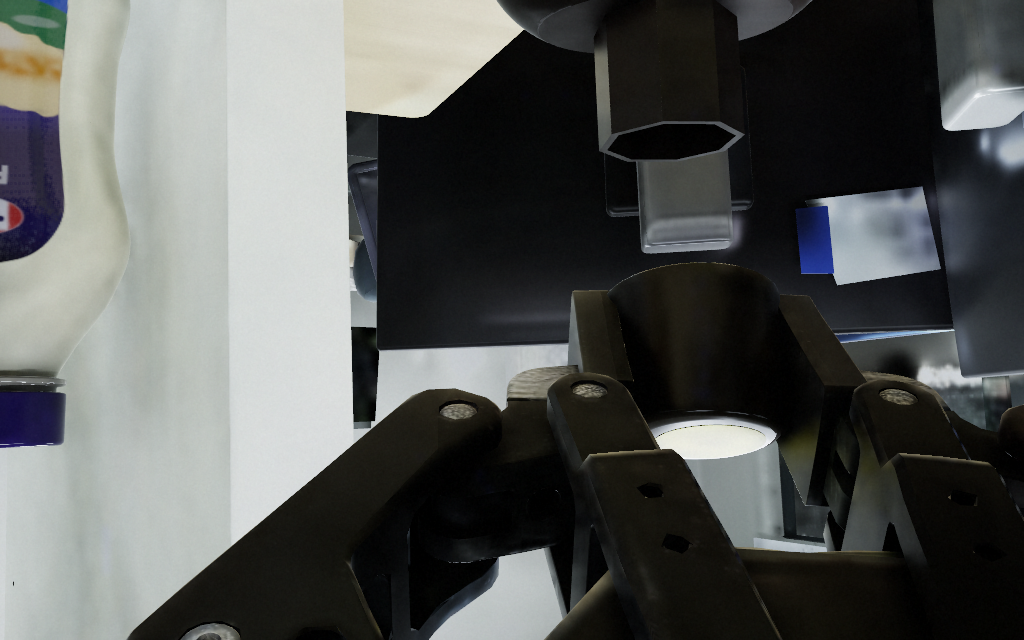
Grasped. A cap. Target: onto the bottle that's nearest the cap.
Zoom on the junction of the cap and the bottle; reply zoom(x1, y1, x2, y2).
zoom(430, 0, 1000, 570)
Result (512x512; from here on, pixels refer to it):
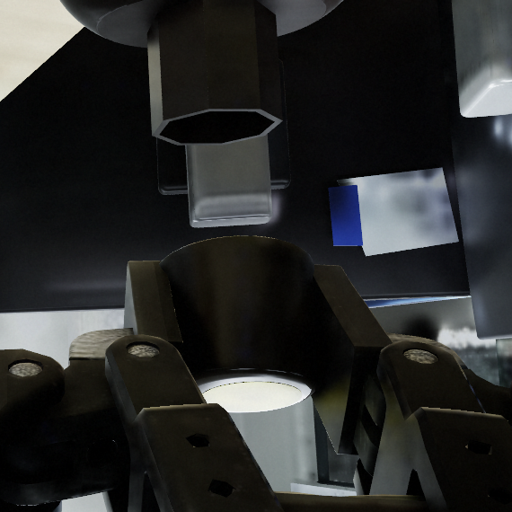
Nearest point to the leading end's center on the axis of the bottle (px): x=224, y=269
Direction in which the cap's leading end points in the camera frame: [0.02, -0.91, 0.42]
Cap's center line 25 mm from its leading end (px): x=241, y=388
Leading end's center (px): x=233, y=271
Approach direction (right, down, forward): [-0.04, -0.99, 0.11]
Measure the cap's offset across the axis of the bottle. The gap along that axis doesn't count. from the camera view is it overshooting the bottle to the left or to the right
to the right
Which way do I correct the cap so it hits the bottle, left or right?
left
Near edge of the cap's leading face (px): x=231, y=235
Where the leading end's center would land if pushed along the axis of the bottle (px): x=225, y=132
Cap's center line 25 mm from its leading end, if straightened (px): x=240, y=394
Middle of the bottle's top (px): x=216, y=128
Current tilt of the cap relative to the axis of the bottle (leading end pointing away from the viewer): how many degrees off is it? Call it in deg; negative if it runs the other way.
19
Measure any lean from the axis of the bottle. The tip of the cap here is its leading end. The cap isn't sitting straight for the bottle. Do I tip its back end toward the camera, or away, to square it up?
Away
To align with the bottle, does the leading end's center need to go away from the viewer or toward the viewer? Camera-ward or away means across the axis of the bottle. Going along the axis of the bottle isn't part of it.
Toward
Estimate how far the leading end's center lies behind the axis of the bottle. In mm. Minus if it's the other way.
4.0
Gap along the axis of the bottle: 29.2 mm
